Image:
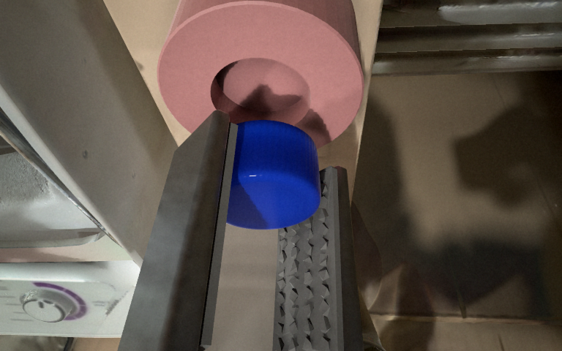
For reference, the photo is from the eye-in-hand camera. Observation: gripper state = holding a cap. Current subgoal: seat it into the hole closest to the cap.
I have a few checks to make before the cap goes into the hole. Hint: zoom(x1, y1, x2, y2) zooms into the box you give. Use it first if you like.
zoom(190, 0, 410, 220)
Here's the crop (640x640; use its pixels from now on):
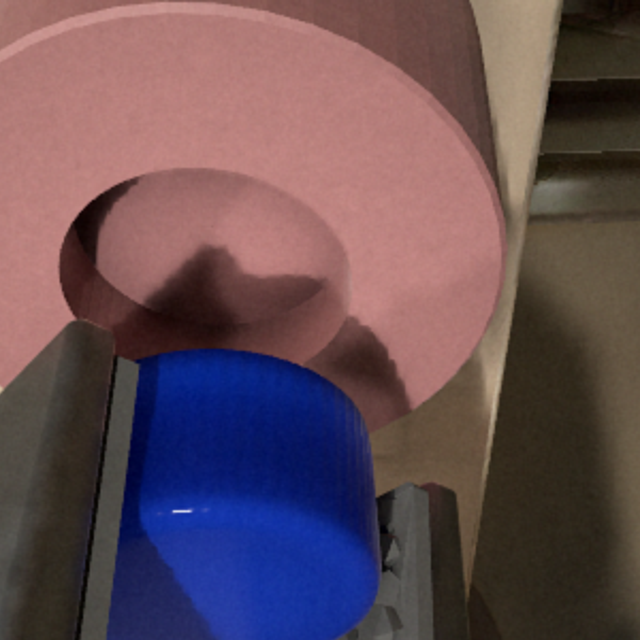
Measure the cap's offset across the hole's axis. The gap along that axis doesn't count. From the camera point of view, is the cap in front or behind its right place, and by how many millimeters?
Behind, 1.9 mm
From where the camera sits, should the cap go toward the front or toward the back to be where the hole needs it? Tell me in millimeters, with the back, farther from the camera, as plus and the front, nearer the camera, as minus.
-1.9 mm
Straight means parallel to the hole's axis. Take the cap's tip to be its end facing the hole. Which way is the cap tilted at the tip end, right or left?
Left
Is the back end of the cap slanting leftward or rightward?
It slants rightward.
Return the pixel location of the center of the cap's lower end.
[213, 455]
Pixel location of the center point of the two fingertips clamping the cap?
[210, 473]
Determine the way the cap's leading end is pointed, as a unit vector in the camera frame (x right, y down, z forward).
[-0.03, -0.83, 0.55]
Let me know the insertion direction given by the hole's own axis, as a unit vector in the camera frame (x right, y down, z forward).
[0.04, -0.83, 0.56]
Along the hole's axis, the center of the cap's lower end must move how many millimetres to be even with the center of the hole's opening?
21.2 mm
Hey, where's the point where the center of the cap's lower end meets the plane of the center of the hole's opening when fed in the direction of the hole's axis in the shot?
[226, 303]
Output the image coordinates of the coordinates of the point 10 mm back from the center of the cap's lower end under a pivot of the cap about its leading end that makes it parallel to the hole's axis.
[206, 539]
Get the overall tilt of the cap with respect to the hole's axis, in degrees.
3.8
